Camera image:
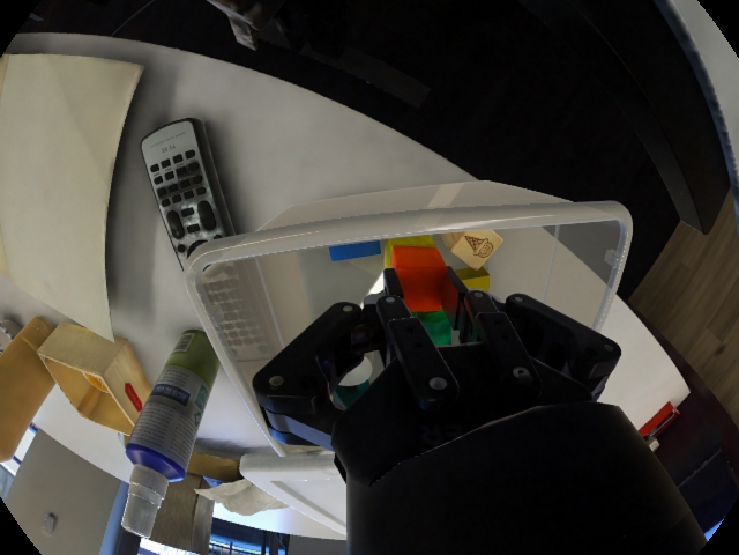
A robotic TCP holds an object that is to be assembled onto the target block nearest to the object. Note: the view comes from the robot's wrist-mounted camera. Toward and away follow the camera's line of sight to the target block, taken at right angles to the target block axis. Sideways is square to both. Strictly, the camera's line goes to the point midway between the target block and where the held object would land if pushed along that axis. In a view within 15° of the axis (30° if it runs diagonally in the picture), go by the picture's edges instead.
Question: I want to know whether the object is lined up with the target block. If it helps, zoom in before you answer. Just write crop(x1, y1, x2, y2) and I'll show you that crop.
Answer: crop(340, 210, 460, 330)
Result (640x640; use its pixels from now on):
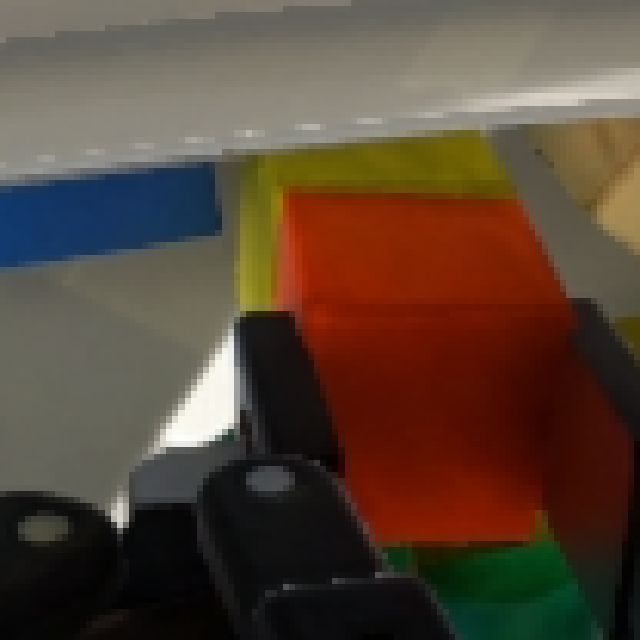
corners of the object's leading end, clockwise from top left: (281, 185), (521, 191), (485, 409), (261, 409)
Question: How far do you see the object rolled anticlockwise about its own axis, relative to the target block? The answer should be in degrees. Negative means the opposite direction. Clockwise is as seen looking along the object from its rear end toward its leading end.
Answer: -2
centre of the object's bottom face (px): (389, 303)
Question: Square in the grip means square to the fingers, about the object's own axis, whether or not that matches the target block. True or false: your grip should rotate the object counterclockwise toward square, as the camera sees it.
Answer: True
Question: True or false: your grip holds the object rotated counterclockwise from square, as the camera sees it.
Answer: False
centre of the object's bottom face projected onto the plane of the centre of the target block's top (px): (382, 286)
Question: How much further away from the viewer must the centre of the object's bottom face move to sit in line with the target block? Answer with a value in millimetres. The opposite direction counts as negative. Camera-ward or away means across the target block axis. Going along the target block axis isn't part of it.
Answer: 2.2
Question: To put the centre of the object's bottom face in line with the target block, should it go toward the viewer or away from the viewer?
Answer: away
